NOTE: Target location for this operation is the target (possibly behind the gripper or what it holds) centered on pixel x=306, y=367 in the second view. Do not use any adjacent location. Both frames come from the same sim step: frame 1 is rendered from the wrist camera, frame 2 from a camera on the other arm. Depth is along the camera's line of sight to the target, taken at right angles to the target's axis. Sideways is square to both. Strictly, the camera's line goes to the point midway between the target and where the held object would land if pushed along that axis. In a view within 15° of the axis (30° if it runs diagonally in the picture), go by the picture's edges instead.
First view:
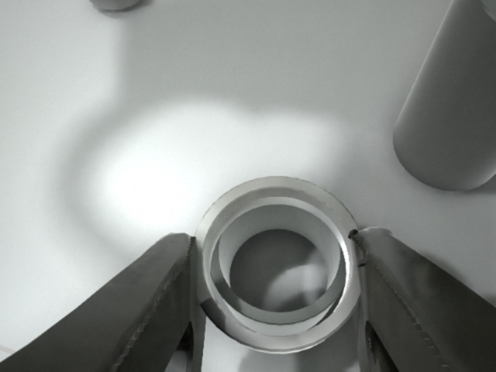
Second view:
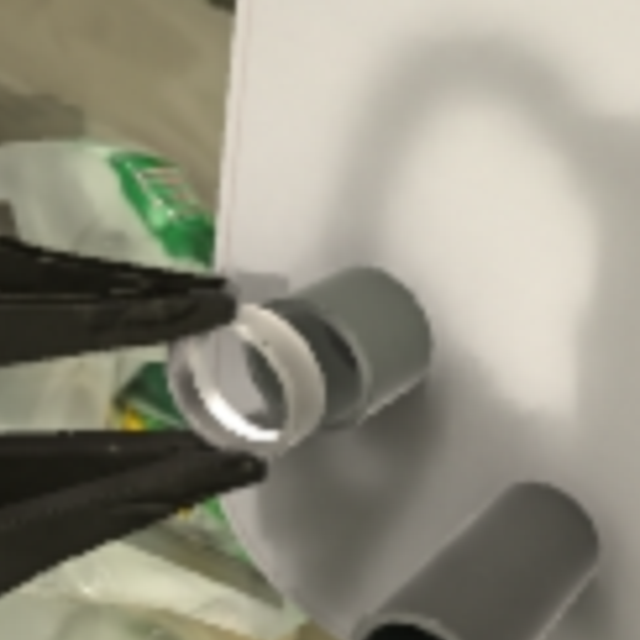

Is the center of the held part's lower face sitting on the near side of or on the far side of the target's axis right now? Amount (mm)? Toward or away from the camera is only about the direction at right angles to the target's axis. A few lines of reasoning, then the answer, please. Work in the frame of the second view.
The second view: leading end at [260, 374], target at [306, 367]
The first view: leading end at [277, 268], target at [278, 249]
Let g be the gap along the axis, d the offset away from the second view's camera, and s the offset downward in the second view
s ≈ -2.7 mm
In the second view it looks 7.1 mm out along the axis: 0.67 g + 0.74 d + 0.01 s = 7.1
In the first view it looks -3.0 mm out along the axis: 0.27 g - 0.82 d + 0.51 s = -3.0
Solving: g = 6.2 mm, d = 4.0 mm
=> Far side, 4.0 mm
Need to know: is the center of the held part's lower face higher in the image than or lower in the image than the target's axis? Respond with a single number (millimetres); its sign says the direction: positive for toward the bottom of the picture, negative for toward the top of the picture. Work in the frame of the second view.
-2.7
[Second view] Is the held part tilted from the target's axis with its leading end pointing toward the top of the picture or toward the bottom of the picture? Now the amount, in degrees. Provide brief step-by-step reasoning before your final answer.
Leading end at [260, 374]
10 mm back along its center line: [221, 394]
If it were straight, that would be at [222, 395]
The difference has a component of 1.2 px toward the top of the picture
At about 6.22 px/mm, that's 1.2 / 6.22 = 0.2 mm
Its rear end leans asin(0.2 / 10) = 1° that way, so its leading end points toward the bottom of the picture
=> Down, 1 deg
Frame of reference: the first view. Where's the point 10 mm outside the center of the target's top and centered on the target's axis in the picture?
[279, 232]
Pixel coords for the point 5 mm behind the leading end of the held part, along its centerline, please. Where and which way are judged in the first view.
[277, 261]
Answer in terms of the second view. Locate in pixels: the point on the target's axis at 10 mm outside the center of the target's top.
[271, 387]
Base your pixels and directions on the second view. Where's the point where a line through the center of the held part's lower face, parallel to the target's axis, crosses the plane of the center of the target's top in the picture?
[282, 362]
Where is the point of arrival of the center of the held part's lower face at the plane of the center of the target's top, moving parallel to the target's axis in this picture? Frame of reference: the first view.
[277, 276]
